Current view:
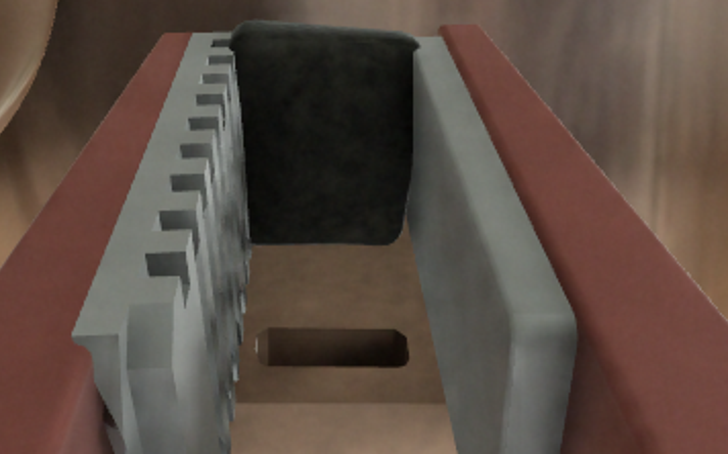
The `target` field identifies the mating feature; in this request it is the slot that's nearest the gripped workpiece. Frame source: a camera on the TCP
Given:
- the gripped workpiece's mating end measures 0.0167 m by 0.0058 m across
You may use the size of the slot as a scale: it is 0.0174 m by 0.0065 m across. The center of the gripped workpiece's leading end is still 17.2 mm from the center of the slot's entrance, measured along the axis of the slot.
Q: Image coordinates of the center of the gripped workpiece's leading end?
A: x=320, y=240
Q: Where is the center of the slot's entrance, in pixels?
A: x=332, y=347
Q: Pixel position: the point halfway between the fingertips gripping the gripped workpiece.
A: x=325, y=128
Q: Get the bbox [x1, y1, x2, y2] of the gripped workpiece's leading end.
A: [238, 226, 400, 256]
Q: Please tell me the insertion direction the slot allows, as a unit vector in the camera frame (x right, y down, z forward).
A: [-0.05, 0.88, 0.48]
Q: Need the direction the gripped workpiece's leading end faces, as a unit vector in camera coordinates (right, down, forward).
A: [-0.07, 0.89, 0.46]
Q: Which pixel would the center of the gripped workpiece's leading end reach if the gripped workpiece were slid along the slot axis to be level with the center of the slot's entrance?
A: x=315, y=372
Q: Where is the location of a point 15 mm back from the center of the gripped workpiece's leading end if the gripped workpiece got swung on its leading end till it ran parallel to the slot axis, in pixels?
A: x=325, y=100
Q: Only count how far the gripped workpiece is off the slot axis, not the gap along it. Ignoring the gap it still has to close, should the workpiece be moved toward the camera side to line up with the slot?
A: No
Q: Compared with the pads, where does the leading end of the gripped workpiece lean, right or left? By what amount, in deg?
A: left, 4 degrees
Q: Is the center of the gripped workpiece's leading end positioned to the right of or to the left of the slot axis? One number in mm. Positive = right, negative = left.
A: -1.8
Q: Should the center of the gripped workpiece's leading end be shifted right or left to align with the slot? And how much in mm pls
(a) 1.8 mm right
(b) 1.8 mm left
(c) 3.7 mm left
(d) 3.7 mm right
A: a
